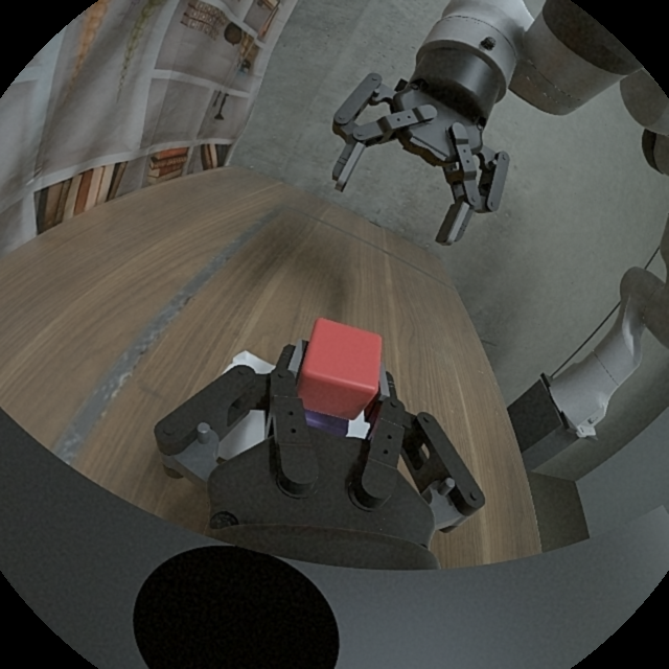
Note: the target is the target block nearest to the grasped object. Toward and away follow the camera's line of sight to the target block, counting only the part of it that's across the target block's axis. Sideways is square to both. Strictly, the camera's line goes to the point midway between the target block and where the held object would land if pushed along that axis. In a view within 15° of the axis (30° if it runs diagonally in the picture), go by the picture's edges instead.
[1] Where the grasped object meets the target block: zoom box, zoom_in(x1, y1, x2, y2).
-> zoom_in(240, 310, 410, 480)
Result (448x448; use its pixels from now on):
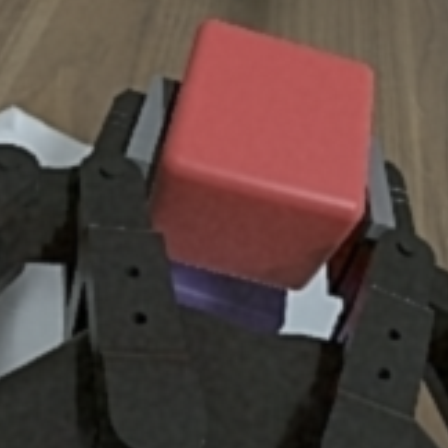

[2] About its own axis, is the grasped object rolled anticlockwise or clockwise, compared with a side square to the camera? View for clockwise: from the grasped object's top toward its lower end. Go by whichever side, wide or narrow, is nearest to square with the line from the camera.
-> Anticlockwise

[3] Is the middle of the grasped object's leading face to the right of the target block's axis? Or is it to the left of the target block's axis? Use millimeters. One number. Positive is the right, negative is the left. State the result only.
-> -3.0

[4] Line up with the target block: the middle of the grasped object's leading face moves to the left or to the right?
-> Right

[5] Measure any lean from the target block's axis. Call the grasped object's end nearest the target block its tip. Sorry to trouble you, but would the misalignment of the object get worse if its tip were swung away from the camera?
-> Yes

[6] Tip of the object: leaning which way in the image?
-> Right
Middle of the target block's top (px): (223, 239)
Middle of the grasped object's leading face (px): (234, 203)
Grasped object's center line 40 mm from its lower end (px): (277, 112)
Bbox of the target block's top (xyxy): [137, 159, 295, 325]
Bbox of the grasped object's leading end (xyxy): [136, 118, 319, 295]
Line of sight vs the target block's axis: 41.5°
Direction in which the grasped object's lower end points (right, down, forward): [-0.24, 0.62, 0.74]
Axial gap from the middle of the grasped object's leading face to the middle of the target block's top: 14.5 mm
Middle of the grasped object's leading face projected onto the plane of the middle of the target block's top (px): (212, 235)
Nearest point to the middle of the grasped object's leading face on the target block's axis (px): (245, 208)
